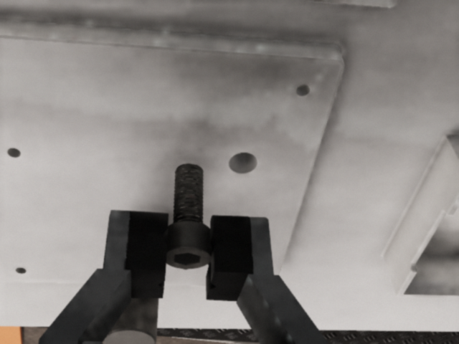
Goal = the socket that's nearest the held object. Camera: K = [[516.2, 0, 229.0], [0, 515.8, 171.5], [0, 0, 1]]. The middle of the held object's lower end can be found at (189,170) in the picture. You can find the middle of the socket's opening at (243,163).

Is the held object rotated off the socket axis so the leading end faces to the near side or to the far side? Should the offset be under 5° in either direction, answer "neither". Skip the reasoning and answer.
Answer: Near side
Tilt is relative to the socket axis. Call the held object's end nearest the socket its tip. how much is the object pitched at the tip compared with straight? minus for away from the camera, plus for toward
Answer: +10°
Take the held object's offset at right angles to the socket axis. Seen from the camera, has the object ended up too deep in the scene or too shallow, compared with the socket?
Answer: Too shallow
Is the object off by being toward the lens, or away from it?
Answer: Toward the lens, 7.5 mm.
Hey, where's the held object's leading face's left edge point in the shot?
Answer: (175,171)
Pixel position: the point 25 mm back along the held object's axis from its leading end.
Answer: (187,247)
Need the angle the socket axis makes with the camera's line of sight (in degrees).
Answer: 44°
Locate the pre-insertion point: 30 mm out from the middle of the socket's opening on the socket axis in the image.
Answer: (250,238)
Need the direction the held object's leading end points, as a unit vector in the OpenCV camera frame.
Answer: [-0.03, -0.81, 0.58]
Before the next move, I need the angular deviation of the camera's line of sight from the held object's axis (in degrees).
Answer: 54°
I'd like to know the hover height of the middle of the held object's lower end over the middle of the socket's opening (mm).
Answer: 9.9 mm
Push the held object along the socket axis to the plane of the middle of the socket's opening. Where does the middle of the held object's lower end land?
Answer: (189,148)
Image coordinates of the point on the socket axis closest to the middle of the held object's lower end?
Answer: (245,186)
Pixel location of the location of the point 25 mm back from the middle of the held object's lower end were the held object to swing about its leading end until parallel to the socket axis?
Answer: (188,238)
